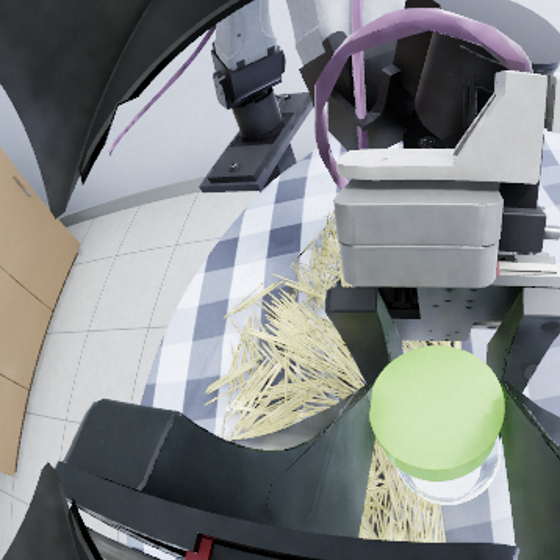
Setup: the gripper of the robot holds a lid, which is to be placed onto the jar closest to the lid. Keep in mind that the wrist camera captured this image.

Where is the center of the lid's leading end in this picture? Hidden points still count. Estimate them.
(438, 423)
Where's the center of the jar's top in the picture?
(447, 447)
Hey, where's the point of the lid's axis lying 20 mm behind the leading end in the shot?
(436, 404)
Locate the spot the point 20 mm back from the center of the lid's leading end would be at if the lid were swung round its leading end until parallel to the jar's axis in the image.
(438, 411)
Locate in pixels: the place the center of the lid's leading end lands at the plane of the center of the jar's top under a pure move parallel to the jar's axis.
(437, 428)
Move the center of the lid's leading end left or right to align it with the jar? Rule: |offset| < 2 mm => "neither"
Right
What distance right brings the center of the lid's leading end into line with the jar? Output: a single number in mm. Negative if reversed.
4.4
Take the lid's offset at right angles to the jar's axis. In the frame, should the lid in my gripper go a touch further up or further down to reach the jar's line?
down
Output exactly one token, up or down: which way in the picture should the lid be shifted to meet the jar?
down
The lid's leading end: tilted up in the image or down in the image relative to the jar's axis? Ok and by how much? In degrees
Down, 8 degrees
